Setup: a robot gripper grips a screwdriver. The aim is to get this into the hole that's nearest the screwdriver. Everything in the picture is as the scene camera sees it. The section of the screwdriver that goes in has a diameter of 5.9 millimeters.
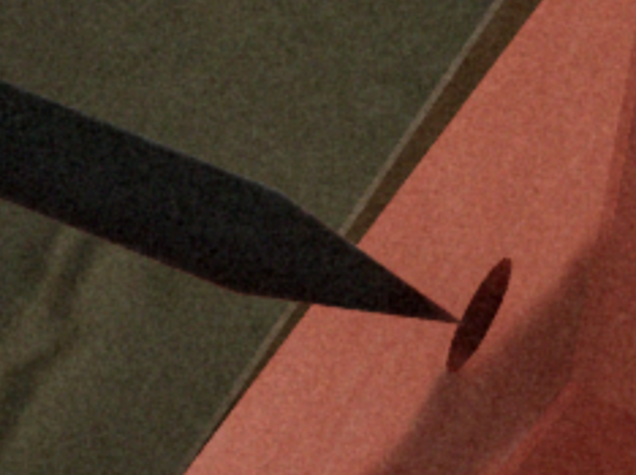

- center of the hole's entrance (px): [479, 315]
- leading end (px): [467, 325]
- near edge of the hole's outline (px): [492, 322]
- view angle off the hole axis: 77 deg
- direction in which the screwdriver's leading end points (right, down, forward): [0.93, 0.37, 0.03]

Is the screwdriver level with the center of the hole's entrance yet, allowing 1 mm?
yes
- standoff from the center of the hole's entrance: 0.4 mm
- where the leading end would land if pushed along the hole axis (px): [473, 328]

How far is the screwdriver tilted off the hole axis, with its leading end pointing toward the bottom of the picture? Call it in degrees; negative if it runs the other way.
-6

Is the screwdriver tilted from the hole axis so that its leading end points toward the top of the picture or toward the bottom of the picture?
up

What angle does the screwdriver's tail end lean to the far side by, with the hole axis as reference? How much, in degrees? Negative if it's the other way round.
8

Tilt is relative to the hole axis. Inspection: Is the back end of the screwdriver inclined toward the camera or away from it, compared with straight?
The back end is inclined 8° away from the camera.
